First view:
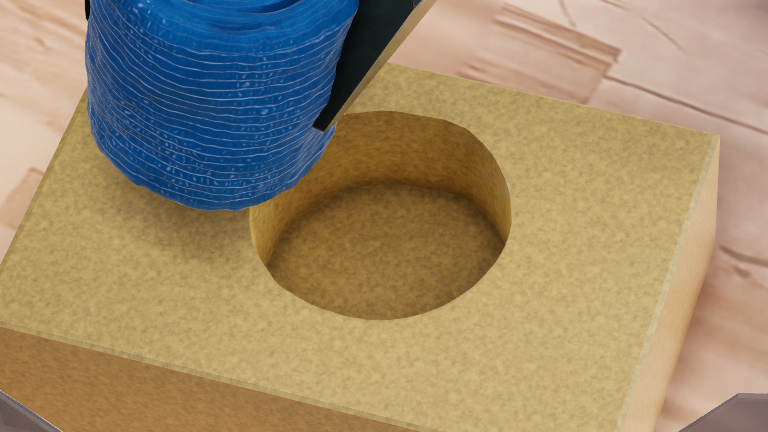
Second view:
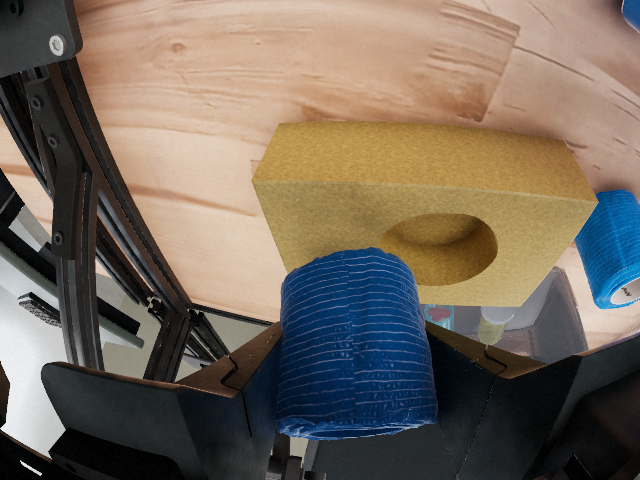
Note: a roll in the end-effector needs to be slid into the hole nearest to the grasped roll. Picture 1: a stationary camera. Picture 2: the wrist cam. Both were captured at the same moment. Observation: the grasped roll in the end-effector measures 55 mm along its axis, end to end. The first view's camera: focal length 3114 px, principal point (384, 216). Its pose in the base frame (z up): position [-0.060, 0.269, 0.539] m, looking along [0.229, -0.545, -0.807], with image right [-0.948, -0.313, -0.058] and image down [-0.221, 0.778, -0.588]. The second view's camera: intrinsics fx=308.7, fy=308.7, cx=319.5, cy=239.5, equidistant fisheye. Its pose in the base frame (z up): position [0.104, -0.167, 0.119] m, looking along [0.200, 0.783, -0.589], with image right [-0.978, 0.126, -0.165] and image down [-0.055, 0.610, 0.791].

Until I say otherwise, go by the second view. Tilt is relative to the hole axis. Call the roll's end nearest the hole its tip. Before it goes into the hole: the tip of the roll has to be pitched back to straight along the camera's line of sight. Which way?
Toward the lens

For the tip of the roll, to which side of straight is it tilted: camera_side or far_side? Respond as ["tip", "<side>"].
["tip", "far_side"]

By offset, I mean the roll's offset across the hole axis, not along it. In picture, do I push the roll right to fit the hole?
Yes

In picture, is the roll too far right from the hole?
No

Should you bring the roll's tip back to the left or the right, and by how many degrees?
The right, 11°

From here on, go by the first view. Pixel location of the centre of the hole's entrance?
(380, 210)

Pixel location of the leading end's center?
(210, 113)

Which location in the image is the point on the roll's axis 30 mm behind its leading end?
(223, 18)

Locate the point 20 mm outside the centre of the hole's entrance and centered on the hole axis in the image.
(374, 149)

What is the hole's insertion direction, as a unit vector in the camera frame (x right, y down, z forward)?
[0.06, 0.59, 0.81]

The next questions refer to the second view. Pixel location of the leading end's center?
(347, 283)

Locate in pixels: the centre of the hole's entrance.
(436, 254)

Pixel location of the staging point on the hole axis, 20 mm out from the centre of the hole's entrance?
(438, 298)

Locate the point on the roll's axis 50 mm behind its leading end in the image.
(356, 420)

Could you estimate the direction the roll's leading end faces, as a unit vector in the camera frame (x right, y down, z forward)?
[-0.01, -0.76, 0.65]

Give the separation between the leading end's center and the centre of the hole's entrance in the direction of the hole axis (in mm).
16.8 mm

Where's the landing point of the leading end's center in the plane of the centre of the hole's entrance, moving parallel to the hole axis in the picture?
(352, 247)

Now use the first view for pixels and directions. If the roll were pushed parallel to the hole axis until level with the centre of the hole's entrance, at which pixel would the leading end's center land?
(219, 165)

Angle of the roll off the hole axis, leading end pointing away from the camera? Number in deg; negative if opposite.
3
